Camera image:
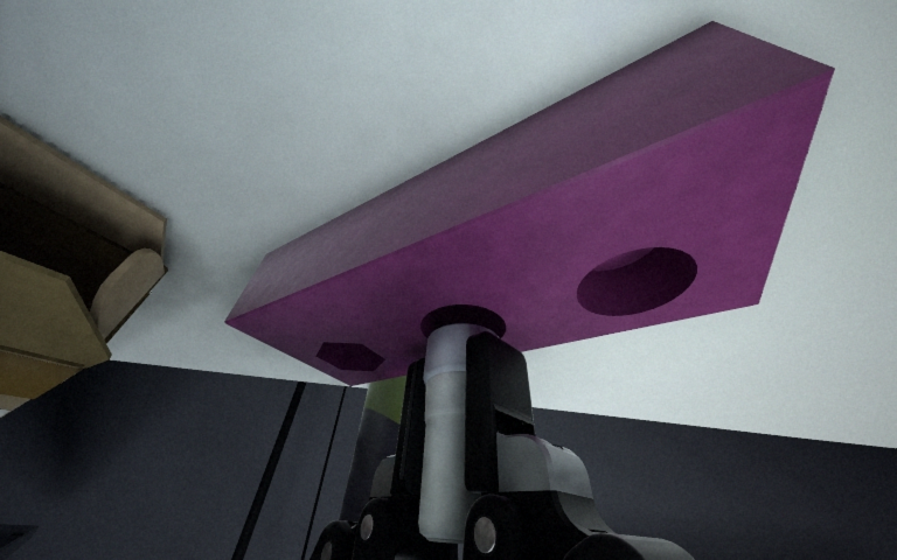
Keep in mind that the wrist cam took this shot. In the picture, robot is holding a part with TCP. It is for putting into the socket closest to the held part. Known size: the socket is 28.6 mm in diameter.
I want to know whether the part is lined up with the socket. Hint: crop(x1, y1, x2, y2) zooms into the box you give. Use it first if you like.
crop(290, 180, 670, 560)
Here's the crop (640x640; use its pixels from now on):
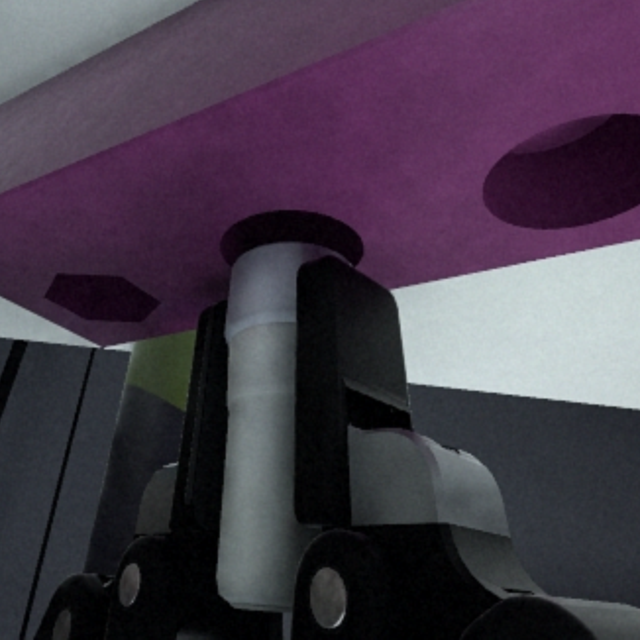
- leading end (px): [293, 274]
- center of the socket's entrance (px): [291, 251]
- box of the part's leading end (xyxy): [232, 240, 355, 302]
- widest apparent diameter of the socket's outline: 143 px
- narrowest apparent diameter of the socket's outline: 76 px
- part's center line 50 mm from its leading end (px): [284, 595]
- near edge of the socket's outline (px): [291, 209]
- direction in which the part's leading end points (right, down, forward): [0.06, -0.76, 0.65]
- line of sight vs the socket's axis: 59 degrees
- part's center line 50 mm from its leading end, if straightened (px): [289, 595]
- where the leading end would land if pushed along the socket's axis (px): [293, 263]

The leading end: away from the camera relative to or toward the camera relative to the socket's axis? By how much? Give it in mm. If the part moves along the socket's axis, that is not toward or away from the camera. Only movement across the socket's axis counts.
away, 4.5 mm

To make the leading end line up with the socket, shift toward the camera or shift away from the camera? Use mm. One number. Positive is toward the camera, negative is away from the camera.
4.5

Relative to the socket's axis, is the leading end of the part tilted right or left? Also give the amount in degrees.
right, 1 degree
